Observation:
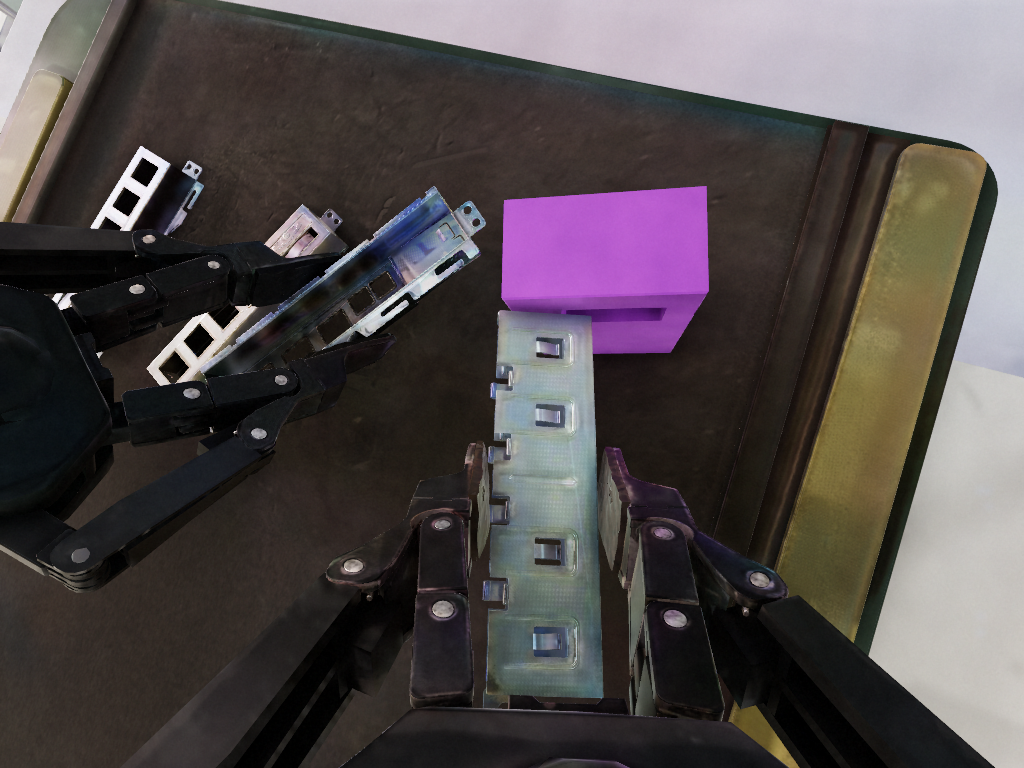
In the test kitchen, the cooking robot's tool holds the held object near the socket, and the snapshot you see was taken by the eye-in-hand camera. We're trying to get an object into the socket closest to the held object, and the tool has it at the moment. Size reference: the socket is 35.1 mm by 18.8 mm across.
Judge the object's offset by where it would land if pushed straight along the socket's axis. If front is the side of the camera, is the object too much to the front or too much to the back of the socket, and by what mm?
Too much to the front, 3.6 mm.
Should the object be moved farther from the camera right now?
Yes
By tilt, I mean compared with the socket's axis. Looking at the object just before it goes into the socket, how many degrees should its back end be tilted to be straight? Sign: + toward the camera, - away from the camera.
-12°
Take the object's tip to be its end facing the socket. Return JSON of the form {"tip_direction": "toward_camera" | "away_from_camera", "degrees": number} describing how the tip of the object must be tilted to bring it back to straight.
{"tip_direction": "toward_camera", "degrees": 12}
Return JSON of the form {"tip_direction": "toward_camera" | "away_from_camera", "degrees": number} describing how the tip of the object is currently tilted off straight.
{"tip_direction": "away_from_camera", "degrees": 12}
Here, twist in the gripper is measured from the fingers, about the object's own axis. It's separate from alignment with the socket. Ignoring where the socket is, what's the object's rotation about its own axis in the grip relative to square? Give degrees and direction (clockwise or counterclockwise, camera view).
4° clockwise
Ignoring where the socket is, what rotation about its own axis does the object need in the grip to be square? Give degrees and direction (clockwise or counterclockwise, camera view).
4° counterclockwise
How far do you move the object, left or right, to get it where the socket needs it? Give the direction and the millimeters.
24.2 mm right
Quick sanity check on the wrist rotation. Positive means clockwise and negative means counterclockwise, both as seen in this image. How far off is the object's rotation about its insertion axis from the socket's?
14°
